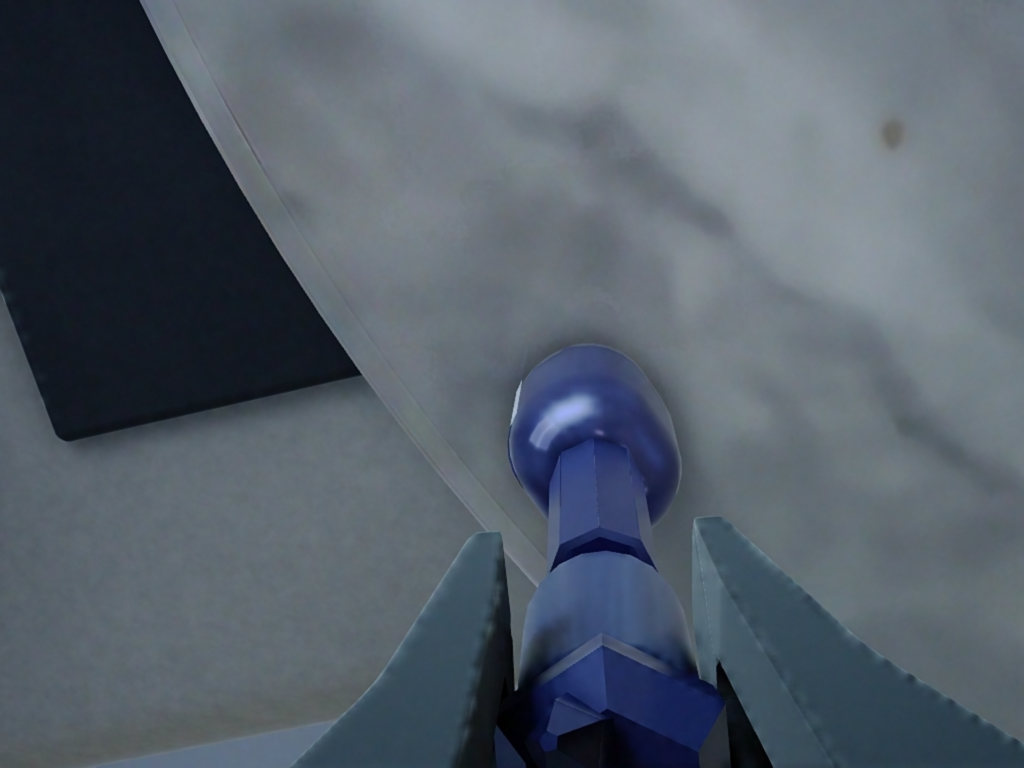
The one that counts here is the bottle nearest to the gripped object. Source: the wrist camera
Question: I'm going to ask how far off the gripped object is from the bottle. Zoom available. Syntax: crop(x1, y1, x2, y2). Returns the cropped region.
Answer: crop(390, 398, 760, 768)
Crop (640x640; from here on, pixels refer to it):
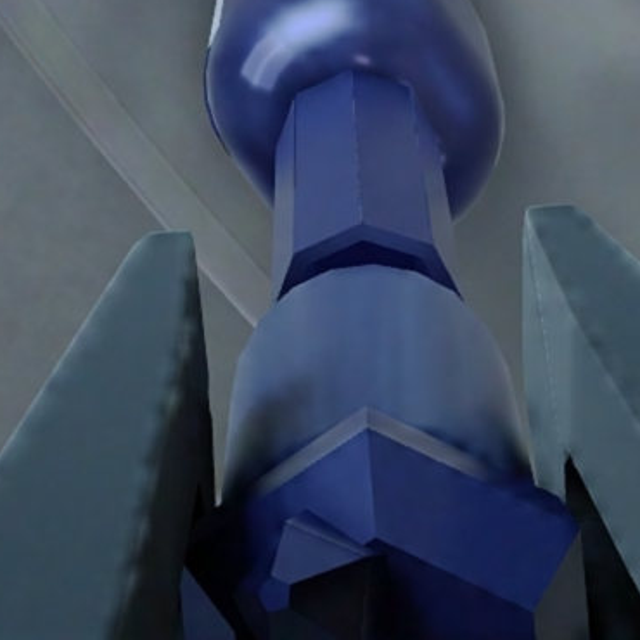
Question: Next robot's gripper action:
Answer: Tilt the gripped object's tail end 14° away from the viewer, pivoting on its leading end. Move the gripped object 1 mm away from the viewer. Then slide it straight on.
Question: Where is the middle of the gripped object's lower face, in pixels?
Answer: (371, 400)
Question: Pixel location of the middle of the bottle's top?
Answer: (367, 312)
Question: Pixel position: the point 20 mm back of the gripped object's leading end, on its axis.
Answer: (376, 480)
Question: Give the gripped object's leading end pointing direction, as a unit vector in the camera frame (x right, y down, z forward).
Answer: [0.07, -0.04, 1.00]
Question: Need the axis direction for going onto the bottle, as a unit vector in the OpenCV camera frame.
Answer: [0.06, -0.29, 0.96]
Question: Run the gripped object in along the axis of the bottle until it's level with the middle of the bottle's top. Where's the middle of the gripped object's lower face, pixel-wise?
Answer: (367, 306)
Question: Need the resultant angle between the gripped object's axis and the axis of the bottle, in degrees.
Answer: 14°
